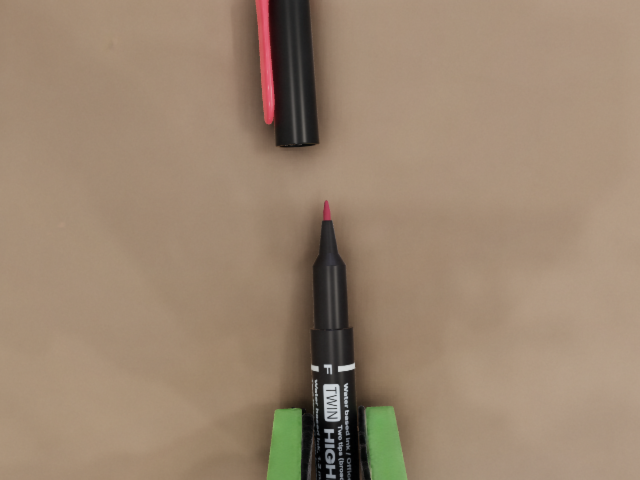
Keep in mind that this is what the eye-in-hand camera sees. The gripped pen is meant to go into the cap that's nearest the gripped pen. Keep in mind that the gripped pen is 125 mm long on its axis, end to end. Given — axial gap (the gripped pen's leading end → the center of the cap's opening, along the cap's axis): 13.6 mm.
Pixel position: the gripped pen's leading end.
(326, 200)
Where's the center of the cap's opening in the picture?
(297, 145)
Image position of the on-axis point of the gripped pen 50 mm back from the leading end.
(334, 402)
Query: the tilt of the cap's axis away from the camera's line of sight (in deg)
86°
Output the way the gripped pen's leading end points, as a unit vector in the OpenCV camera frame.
[-0.04, -1.00, 0.03]
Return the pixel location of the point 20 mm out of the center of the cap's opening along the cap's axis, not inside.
(302, 227)
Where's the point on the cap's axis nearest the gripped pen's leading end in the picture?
(301, 201)
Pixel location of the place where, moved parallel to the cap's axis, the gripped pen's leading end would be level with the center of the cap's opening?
(323, 144)
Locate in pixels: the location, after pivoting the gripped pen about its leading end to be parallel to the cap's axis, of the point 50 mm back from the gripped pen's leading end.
(338, 396)
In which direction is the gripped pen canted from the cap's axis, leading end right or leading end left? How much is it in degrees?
Right, 1°
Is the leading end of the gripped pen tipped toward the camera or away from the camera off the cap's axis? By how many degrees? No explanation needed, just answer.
Away, 6°
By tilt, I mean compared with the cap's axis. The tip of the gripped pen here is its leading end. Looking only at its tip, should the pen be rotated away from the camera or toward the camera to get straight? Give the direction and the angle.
Toward the camera, 6°
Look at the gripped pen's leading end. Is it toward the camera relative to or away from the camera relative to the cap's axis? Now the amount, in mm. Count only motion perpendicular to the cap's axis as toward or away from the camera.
Can't tell exactly from this view: somewhere between 5.0 mm toward and 9.0 mm away. A closer look or another angle would help.
